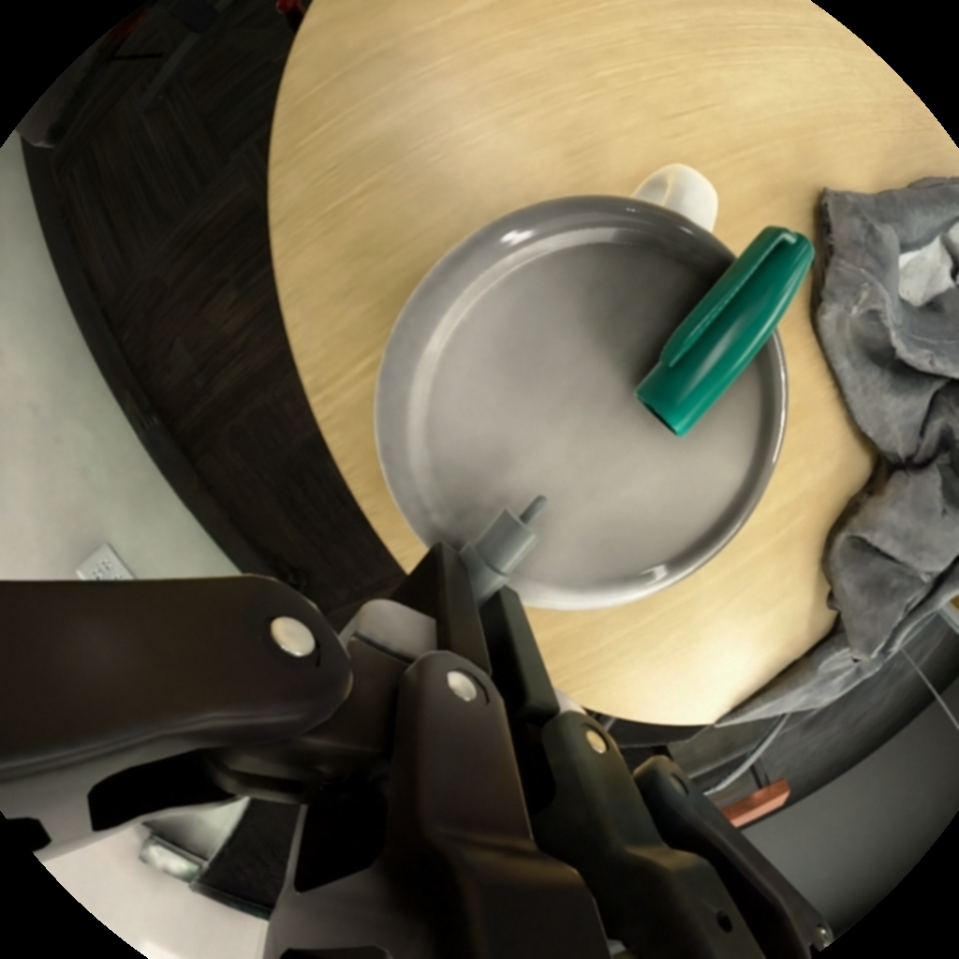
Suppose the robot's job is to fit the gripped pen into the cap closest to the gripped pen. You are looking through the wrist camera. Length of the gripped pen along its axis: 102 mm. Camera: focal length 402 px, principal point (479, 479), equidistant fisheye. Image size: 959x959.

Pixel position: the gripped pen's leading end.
(545, 496)
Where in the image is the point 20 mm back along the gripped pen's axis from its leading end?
(481, 570)
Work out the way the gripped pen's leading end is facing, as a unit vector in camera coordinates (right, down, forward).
[0.63, -0.76, -0.15]
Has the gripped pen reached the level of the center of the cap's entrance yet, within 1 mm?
No
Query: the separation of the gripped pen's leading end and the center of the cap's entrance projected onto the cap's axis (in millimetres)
26.4 mm
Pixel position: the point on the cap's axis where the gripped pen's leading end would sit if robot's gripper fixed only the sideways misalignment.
(562, 513)
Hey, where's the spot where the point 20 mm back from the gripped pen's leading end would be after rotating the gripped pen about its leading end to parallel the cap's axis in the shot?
(481, 561)
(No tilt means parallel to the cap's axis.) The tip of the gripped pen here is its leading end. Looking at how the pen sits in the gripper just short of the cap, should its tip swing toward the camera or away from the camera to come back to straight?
Its tip should swing 10° toward the camera.
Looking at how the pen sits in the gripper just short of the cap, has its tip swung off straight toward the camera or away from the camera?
Its tip has swung 10° away from the camera.
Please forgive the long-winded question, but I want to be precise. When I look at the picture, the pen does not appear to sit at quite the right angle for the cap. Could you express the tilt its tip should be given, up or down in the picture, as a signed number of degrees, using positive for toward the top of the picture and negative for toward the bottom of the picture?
-4°
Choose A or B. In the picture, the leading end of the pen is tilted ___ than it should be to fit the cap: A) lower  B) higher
B
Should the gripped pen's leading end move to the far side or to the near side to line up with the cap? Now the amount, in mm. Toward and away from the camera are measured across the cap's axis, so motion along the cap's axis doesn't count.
Can't tell exactly from this view: probably between 2.0 mm to the near side and 8.0 mm to the far side. A closer look or another angle would help.
